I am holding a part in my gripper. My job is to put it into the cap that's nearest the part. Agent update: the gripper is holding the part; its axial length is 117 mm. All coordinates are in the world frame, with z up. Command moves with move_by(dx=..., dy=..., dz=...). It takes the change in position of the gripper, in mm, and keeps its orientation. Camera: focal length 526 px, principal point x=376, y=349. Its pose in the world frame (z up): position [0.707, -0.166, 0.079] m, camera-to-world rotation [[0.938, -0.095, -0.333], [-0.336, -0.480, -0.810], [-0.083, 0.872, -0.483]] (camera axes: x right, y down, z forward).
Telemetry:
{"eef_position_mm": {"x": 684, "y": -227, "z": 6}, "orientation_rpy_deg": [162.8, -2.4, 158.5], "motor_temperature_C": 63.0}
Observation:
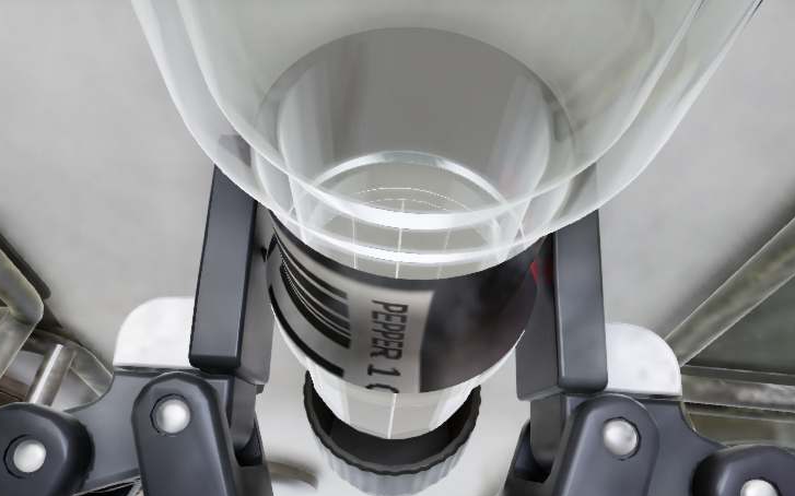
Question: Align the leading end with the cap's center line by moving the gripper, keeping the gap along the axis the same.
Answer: move_by(dx=0, dy=0, dz=3)
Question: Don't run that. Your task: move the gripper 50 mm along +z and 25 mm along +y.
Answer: move_by(dx=0, dy=25, dz=50)
